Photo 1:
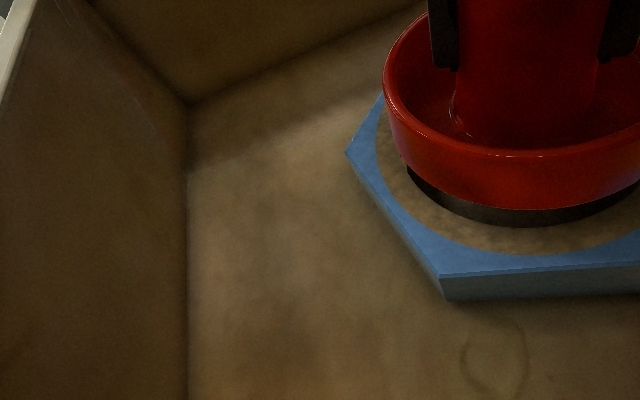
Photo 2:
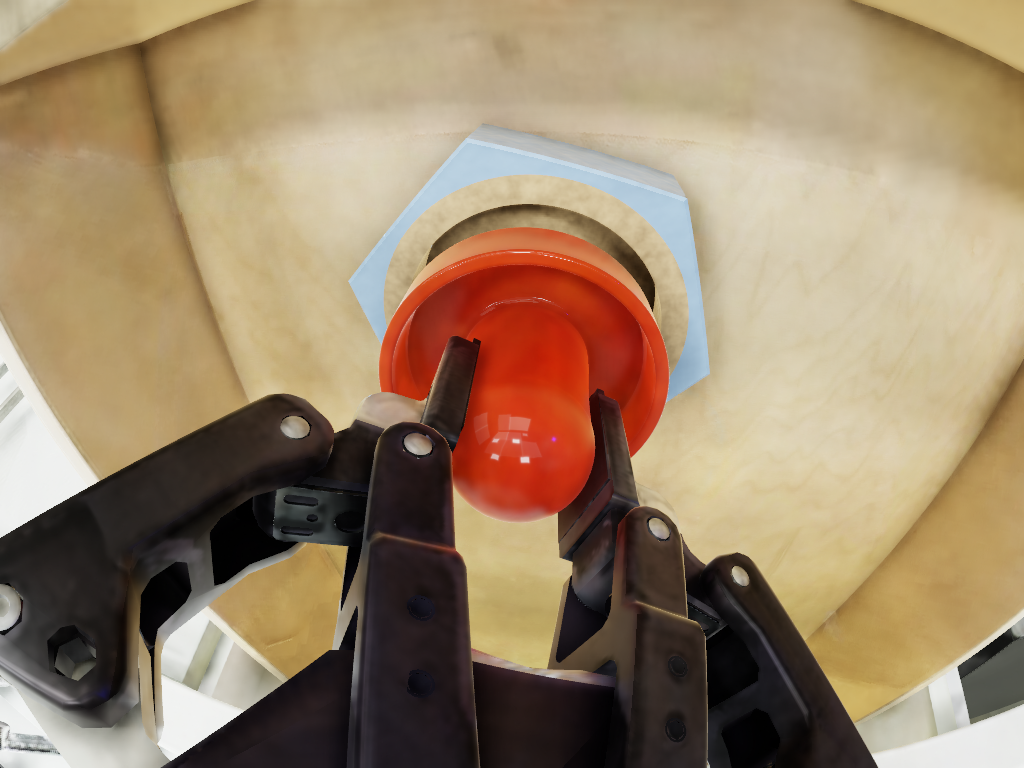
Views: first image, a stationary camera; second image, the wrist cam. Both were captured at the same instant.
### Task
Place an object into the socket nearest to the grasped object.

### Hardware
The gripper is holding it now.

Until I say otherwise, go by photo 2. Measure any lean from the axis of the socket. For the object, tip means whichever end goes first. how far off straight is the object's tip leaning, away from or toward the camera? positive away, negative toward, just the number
+6.2°
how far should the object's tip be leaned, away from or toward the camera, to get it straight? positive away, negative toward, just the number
-6.2°
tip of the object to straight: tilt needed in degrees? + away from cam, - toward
-6.2°
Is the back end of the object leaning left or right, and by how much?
Right, 3.3°
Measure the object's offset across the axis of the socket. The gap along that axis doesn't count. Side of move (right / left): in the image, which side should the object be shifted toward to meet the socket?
Right
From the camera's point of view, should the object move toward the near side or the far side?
Toward the near side.
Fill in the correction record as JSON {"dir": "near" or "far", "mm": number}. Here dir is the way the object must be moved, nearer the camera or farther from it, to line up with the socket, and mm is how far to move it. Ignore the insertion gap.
{"dir": "near", "mm": 3}
